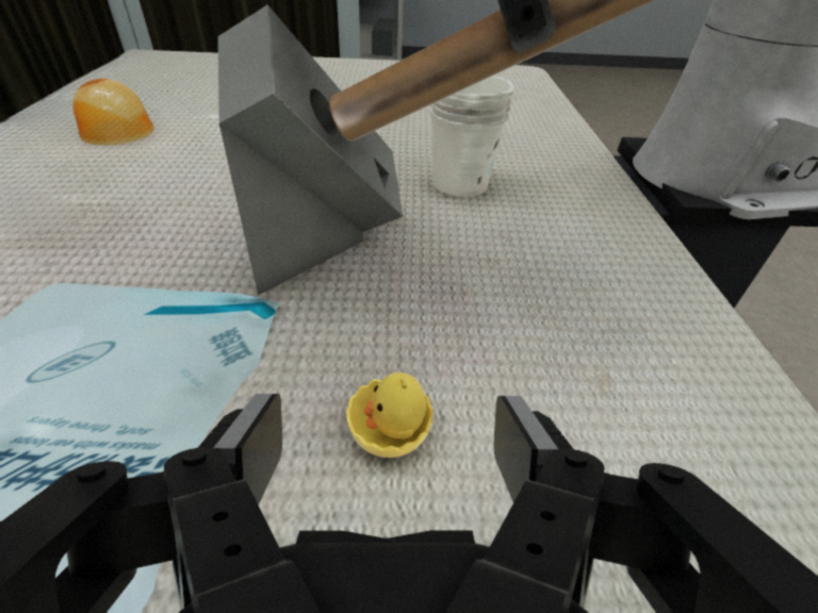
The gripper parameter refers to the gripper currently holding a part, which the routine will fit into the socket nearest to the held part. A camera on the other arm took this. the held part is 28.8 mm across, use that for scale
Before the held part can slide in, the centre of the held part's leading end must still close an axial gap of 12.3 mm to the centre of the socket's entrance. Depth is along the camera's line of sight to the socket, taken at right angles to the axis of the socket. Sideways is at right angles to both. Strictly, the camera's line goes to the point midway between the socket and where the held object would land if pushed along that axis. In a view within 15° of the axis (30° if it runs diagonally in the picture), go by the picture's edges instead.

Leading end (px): [341, 119]
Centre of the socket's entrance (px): [324, 112]
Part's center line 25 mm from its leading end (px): [375, 102]
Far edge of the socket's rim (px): [332, 109]
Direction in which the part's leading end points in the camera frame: [-0.89, 0.27, 0.36]
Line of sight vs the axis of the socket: 68°
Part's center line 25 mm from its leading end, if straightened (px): [375, 102]
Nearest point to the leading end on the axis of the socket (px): [340, 104]
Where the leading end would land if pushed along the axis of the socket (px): [324, 127]
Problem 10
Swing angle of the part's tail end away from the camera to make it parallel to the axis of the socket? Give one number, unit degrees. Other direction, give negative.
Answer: 0
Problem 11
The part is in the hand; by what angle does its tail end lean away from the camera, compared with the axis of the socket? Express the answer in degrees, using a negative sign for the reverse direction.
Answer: 0
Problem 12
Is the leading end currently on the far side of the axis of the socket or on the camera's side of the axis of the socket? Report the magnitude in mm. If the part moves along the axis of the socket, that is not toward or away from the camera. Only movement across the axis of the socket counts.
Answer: 10.3 mm to the camera's side
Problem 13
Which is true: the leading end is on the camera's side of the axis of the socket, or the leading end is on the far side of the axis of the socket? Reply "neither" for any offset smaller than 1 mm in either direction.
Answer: Camera's side
